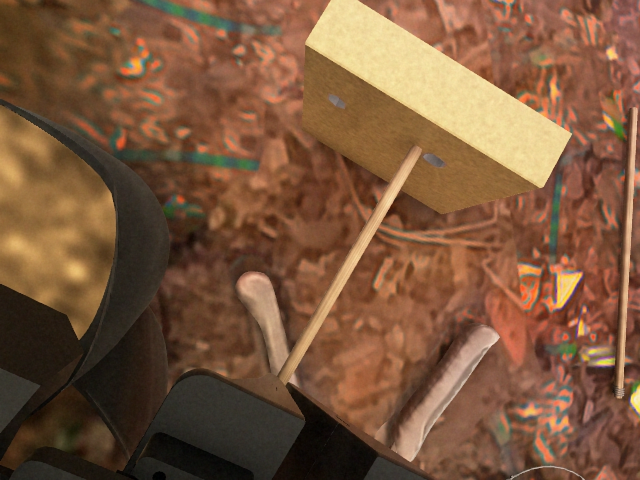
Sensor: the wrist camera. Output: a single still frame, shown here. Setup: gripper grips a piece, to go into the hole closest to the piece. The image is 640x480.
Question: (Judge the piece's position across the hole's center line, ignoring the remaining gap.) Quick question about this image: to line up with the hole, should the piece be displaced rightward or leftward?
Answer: It should be displaced rightward.
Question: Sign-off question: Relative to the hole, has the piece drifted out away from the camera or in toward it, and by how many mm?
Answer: In toward the camera, 5.8 mm
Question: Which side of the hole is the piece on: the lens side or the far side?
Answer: the lens side
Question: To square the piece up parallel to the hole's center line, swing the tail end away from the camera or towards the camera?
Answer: Towards
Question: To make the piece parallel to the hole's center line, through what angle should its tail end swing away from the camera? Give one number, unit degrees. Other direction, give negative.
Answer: -3
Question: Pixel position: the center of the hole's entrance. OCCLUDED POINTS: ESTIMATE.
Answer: (434, 160)
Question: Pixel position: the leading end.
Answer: (417, 147)
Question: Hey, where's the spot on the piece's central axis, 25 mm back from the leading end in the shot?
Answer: (387, 198)
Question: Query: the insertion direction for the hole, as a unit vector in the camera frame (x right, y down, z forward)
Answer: [0.50, -0.86, 0.07]
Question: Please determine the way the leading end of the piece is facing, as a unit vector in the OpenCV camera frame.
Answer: [0.50, -0.86, 0.01]
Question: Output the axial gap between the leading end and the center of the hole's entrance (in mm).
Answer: 0.9
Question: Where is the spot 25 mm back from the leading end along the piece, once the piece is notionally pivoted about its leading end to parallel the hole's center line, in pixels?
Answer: (388, 198)
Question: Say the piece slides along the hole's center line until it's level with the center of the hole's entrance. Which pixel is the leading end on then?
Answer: (418, 145)
